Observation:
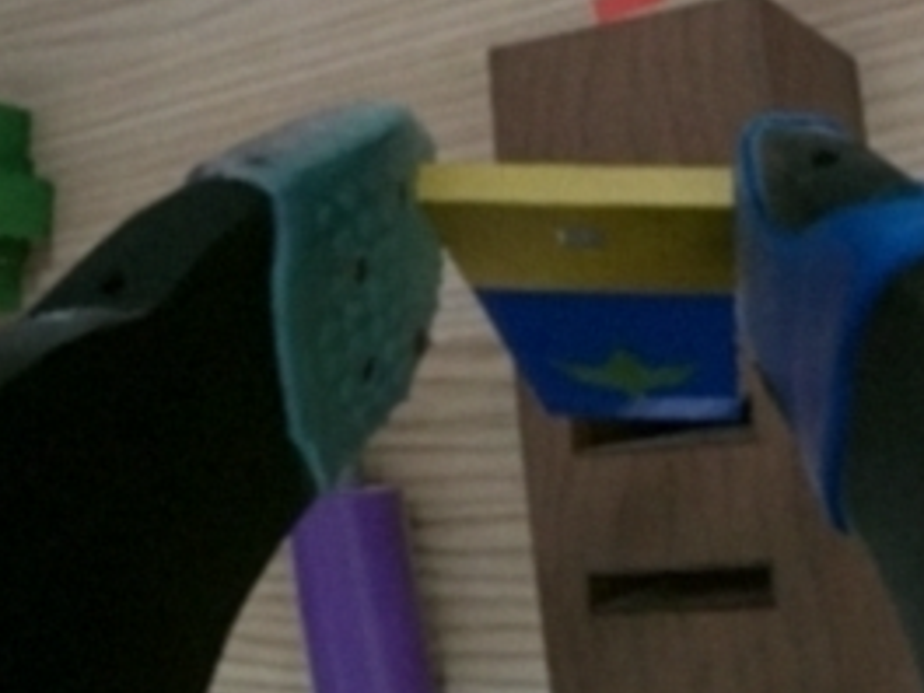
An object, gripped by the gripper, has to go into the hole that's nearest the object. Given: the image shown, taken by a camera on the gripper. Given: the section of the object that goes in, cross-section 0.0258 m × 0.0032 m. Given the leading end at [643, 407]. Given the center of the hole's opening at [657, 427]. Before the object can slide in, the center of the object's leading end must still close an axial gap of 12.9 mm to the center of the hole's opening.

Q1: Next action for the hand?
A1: Tilt the object's rear end 13.6 deg toward the bottom of the picture and 22.4 deg to the far side, pivoting on its leading end. Roll it 4.4 deg counterclockwise, as seen from its rear end. Move the object 3 mm toward the bottom of the picture and 4 mm to the far side. Then guide it straight in.
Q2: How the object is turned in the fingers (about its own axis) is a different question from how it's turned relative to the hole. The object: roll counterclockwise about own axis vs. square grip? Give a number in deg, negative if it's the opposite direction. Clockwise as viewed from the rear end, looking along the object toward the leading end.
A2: -1.5
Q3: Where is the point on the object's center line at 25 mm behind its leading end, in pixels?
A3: [627, 356]
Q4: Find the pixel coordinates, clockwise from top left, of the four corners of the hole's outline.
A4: [566, 412], [749, 395], [755, 440], [570, 455]
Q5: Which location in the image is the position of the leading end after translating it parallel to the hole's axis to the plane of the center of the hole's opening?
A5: [681, 402]
